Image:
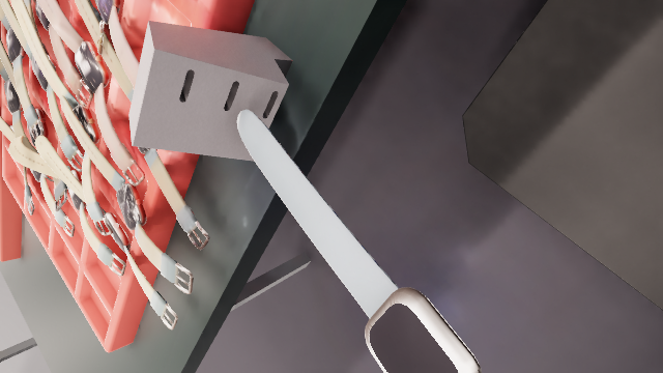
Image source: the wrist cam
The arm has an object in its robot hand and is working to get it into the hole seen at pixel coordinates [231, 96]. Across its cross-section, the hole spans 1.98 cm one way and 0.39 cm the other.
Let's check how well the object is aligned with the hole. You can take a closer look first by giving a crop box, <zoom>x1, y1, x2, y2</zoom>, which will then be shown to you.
<zoom>160, 40, 310, 190</zoom>
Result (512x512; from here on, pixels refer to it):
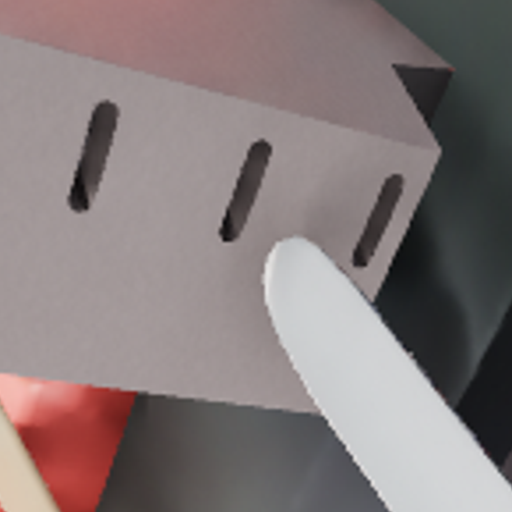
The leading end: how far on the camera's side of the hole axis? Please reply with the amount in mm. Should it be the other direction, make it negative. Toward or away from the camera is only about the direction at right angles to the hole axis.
-8.9
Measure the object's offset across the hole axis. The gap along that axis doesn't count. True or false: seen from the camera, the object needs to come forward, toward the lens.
True
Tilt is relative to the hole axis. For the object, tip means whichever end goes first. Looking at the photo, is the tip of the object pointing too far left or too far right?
It's pointing too far left.
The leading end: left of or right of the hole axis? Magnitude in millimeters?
0.4 mm right
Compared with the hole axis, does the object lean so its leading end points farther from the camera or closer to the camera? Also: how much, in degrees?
5° closer
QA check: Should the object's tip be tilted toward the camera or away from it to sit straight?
The tip should be tilted 5° away from the camera.
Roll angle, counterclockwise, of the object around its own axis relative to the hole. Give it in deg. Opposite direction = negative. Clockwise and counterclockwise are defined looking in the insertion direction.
-1
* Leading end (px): [274, 257]
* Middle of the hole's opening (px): [245, 192]
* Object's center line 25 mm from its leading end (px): [341, 349]
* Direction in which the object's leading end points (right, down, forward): [-0.55, -0.67, 0.51]
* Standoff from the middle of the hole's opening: 6.8 mm
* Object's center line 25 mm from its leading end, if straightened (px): [311, 351]
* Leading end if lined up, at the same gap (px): [254, 215]
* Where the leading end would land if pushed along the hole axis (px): [264, 234]
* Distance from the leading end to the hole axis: 9.0 mm
